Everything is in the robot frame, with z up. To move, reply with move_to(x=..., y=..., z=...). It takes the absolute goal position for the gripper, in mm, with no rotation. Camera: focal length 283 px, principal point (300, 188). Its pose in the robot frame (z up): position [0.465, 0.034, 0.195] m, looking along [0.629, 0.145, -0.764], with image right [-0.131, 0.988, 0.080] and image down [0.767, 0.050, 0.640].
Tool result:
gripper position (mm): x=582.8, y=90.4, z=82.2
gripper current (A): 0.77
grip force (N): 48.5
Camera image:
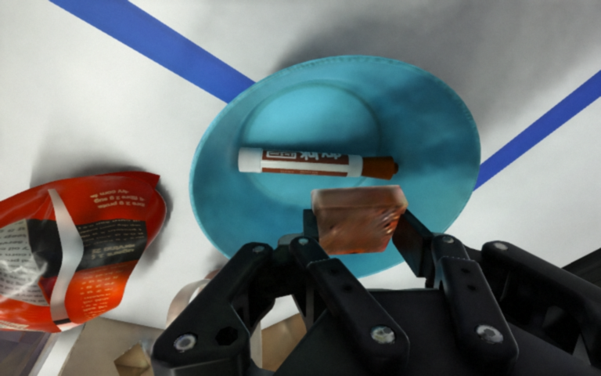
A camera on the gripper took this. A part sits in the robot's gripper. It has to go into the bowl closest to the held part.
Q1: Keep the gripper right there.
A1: move_to(x=582.8, y=90.4, z=82.2)
